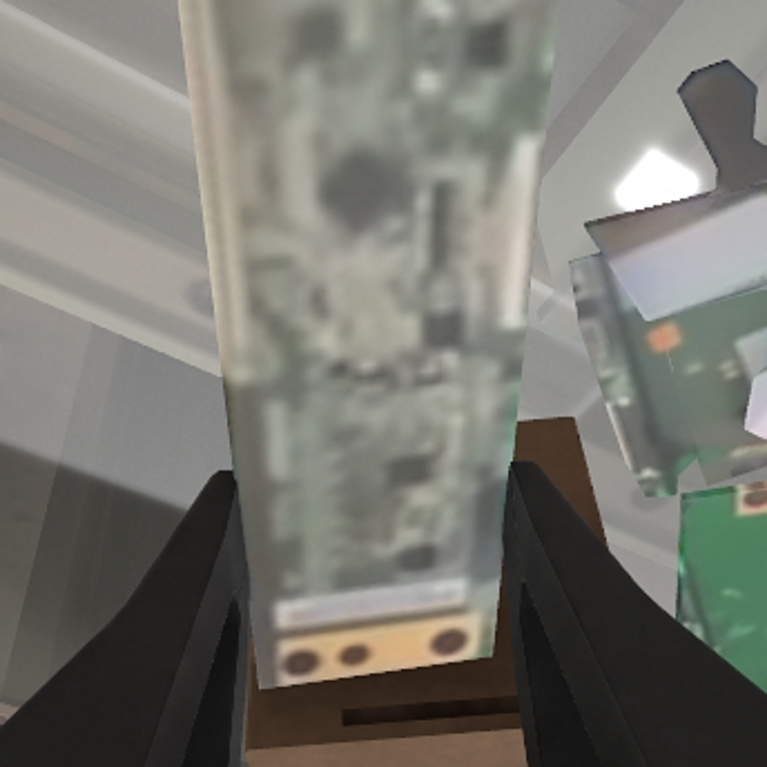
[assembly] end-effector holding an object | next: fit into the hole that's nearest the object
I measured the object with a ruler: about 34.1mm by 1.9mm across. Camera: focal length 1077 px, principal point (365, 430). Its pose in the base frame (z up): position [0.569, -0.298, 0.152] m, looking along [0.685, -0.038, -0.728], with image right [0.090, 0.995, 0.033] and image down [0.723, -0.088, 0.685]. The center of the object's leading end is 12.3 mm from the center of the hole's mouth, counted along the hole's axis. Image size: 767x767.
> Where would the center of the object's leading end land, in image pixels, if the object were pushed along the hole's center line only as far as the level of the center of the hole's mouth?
(382, 714)
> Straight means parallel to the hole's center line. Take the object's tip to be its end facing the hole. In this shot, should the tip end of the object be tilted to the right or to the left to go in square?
It should be tilted to the right.
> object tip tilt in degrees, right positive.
-4.8
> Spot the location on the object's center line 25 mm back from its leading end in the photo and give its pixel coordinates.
(375, 546)
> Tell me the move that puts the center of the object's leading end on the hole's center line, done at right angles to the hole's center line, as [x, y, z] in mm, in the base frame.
[0.0, 11.2, 0.1]
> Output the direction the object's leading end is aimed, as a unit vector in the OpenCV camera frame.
[0.01, 0.77, 0.64]
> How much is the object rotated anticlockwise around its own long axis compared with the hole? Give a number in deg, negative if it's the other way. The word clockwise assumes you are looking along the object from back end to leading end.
7.6
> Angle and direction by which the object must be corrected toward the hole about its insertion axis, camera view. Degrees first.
7.6° clockwise
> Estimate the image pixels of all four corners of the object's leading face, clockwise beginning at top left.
(257, 678), (489, 646), (492, 656), (258, 689)
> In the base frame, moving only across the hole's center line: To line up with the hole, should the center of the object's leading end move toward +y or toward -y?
+y
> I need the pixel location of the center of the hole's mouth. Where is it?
(456, 708)
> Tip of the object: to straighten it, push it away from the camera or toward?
Away
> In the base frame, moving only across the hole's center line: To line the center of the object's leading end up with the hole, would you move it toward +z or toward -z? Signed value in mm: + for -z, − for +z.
-0.1
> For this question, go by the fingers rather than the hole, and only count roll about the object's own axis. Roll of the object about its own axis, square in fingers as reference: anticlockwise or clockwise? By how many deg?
8.2° anticlockwise
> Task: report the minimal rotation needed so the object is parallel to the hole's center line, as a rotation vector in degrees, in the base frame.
[0, 4, 5]
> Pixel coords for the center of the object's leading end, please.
(376, 667)
